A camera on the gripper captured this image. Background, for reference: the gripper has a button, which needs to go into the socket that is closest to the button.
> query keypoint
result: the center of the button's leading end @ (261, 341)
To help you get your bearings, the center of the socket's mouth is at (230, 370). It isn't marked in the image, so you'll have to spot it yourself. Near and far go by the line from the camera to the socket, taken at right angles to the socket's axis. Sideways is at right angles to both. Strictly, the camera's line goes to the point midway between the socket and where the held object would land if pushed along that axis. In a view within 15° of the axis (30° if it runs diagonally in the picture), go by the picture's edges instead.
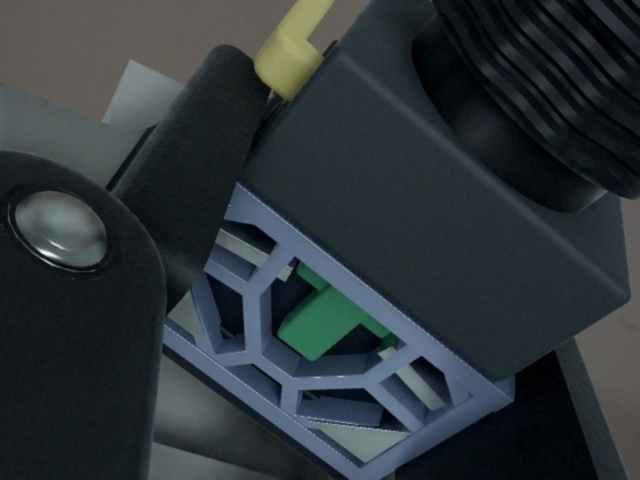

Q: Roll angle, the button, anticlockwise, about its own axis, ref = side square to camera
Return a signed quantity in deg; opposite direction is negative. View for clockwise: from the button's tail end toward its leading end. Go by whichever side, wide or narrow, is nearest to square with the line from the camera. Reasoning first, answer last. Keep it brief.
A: Across its leading end, its midline runs from (146, 254) to (370, 423)
Square to the camera, that would run from (166, 237) to (359, 448)
So it's rolled about 14° anticlockwise
Answer: +14
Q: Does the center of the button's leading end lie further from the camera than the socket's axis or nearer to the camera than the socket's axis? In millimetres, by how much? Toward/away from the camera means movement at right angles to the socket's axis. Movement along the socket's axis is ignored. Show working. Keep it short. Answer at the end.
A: Leading end at (261, 341), socket at (230, 370)
Gap along the axis ≈ 9.9 mm
Pushed straight in, it lands at (228, 372)
Its miss has a component of 2.8 px nearer to the camera
Scale that way ≈ 6.48 px/mm
Offset = 2.8 / 6.48 = 0.4 mm
Answer: 0.4 mm nearer
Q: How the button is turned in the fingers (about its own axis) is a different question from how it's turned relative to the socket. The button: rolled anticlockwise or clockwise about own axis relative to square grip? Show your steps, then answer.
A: Across its leading end, its midline runs from (146, 254) to (370, 423)
Square in the fingers, that would run from (138, 266) to (373, 410)
So it's rolled about 7° clockwise
Answer: Clockwise
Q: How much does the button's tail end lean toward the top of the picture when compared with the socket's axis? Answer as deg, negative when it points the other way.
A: 0
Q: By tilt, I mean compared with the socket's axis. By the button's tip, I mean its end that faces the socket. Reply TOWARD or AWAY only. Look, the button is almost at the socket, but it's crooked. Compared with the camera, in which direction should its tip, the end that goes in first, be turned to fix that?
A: AWAY
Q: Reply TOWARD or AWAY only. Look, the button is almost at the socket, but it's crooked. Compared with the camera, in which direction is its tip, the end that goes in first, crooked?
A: TOWARD
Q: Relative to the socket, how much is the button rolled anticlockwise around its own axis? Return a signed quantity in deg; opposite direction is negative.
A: -18
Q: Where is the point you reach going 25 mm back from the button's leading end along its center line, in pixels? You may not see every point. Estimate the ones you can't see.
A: (389, 223)
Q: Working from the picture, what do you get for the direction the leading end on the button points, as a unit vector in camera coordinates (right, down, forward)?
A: [-0.57, 0.57, 0.59]
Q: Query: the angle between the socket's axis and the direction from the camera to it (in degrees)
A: 33
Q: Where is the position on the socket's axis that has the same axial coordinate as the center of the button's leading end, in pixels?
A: (263, 339)
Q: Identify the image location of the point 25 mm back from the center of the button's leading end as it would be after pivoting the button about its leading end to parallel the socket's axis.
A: (374, 239)
